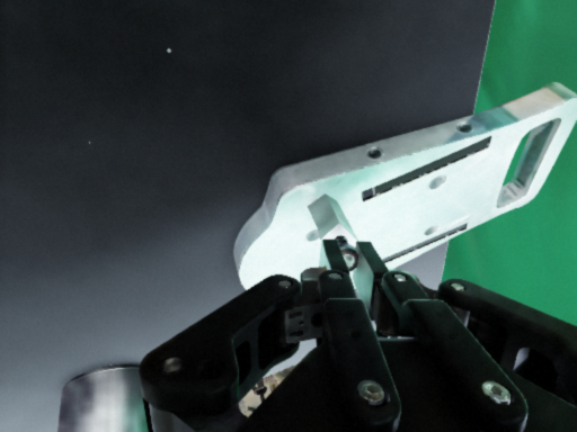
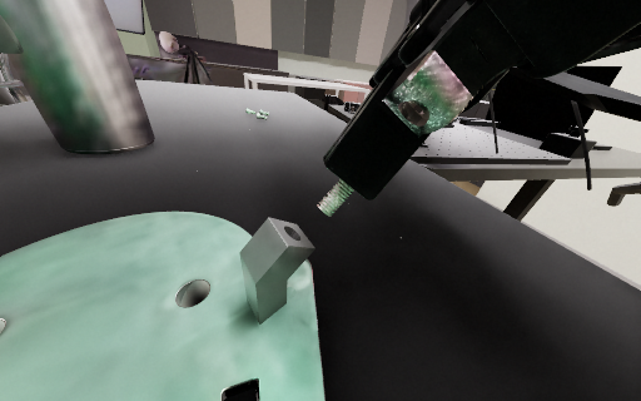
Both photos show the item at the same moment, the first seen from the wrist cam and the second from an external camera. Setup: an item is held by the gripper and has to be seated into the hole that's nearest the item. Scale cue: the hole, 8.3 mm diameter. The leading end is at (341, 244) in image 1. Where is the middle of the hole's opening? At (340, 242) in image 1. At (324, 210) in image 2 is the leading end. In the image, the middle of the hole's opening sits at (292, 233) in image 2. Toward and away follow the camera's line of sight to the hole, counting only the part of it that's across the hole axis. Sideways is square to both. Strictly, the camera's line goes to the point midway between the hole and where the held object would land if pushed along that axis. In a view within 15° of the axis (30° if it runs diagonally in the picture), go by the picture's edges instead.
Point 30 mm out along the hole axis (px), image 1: (349, 262)
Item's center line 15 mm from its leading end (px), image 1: (344, 254)
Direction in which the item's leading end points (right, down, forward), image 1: [0.02, -0.25, 0.97]
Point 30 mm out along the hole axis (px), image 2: (342, 175)
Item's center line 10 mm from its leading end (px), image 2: (340, 192)
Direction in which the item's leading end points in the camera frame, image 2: [-0.65, 0.74, 0.15]
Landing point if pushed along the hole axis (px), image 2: (301, 237)
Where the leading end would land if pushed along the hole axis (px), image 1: (337, 235)

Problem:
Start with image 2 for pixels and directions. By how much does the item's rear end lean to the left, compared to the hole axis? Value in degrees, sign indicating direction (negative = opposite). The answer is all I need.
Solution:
-1

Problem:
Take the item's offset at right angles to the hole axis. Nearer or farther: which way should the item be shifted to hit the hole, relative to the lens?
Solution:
Nearer

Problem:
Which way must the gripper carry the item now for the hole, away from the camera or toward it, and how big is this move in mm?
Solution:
Toward the camera, 3.1 mm.
